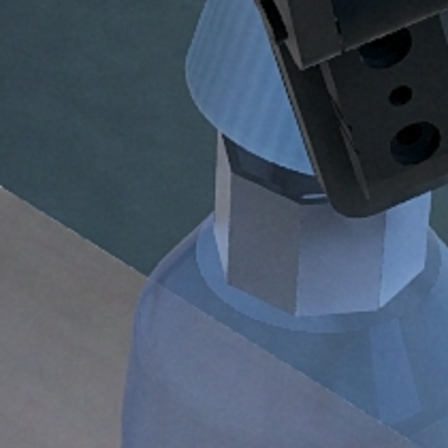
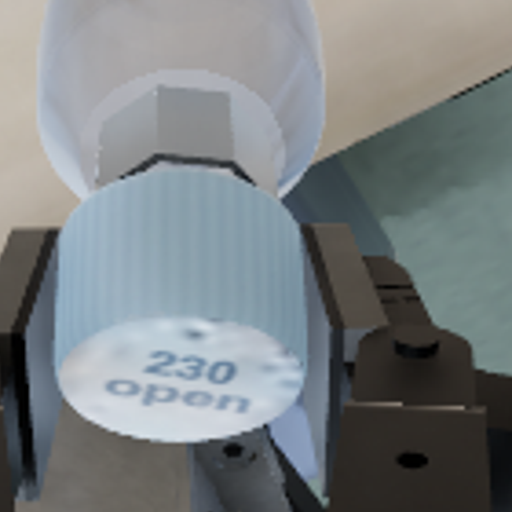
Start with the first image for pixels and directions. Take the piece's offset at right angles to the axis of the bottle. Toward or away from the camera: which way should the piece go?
Away from the camera
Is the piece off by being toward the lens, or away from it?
Toward the lens, 1.3 mm.
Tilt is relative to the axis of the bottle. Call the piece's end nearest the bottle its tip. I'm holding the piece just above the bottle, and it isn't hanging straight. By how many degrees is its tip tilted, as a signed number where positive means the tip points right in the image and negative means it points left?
-13°
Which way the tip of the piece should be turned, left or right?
It should be turned to the right.
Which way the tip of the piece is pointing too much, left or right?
It points too much to the left.
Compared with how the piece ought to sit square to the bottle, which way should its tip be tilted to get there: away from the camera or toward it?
Away from the camera
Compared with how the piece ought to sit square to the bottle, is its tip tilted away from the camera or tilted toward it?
Toward it
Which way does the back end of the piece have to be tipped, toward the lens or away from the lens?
Toward the lens
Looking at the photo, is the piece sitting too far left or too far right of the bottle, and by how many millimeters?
Too far left, 2.2 mm
